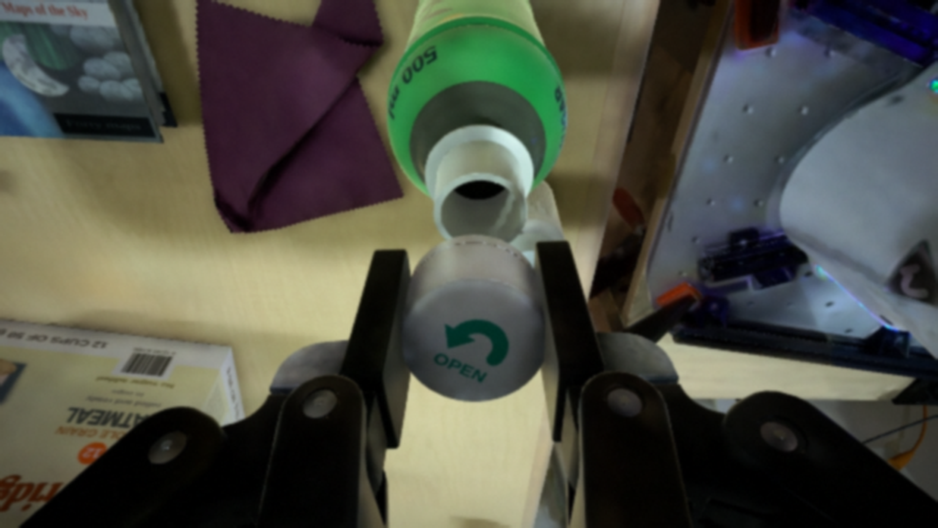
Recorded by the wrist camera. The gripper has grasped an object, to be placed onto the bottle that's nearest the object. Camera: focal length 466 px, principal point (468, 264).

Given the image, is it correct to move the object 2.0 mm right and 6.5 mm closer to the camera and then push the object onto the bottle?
No. Tilt the object's rear end 15° farther from the camera, pivoting on its leading end. Then make that move, and slide it straight on.
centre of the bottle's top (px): (480, 215)
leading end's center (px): (474, 294)
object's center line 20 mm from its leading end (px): (474, 343)
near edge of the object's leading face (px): (472, 234)
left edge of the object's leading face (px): (409, 296)
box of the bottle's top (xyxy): [433, 173, 528, 252]
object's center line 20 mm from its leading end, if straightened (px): (474, 362)
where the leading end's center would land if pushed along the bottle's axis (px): (473, 235)
